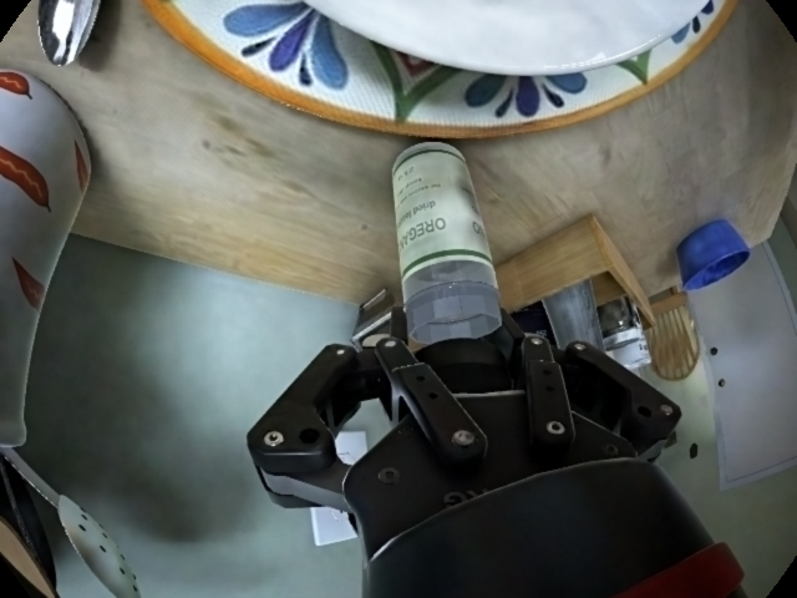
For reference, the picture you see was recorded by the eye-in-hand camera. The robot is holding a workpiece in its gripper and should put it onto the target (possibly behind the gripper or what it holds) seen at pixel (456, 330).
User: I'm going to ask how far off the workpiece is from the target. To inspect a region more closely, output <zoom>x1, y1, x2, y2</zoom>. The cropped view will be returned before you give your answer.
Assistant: <zoom>370, 280, 530, 440</zoom>
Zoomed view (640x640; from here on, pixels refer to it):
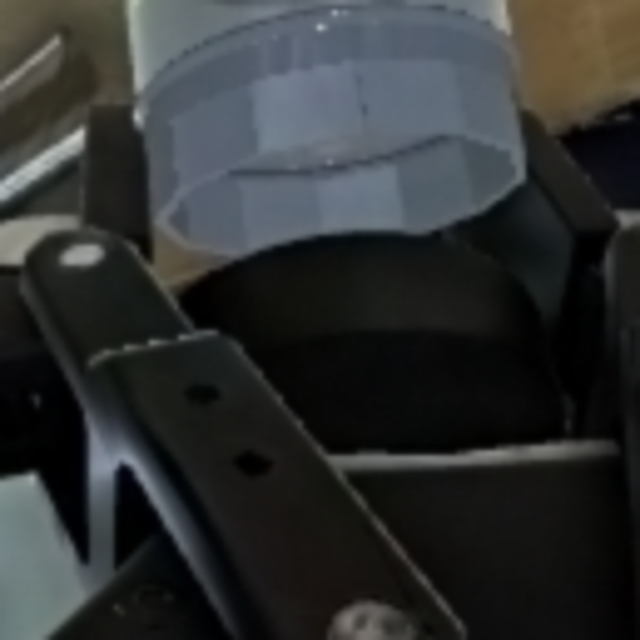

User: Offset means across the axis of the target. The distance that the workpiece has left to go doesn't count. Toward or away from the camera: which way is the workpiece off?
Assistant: Away from the camera

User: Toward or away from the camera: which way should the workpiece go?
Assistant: Toward the camera

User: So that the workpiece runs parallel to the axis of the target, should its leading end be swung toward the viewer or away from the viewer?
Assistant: toward

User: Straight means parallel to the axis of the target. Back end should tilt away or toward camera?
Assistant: away

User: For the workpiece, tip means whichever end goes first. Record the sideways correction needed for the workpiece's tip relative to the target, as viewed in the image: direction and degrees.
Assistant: Right, 1.9°

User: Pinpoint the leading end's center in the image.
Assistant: (338, 378)

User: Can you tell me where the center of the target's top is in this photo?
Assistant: (344, 201)

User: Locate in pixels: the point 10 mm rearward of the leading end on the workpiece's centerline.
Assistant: (349, 446)

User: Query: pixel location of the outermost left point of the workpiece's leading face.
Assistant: (130, 411)

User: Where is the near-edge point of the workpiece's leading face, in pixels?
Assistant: (311, 234)

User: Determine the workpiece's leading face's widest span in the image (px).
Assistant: 421 px

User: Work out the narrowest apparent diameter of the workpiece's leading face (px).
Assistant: 258 px

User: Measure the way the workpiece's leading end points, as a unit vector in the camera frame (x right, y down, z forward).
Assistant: [-0.02, -0.62, 0.78]

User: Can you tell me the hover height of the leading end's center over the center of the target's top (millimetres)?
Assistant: 18.9 mm

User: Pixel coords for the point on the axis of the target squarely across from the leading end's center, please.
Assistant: (367, 360)

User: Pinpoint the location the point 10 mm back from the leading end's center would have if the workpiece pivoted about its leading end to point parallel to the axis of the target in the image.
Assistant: (349, 461)

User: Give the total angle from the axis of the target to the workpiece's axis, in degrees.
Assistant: 27.6 degrees
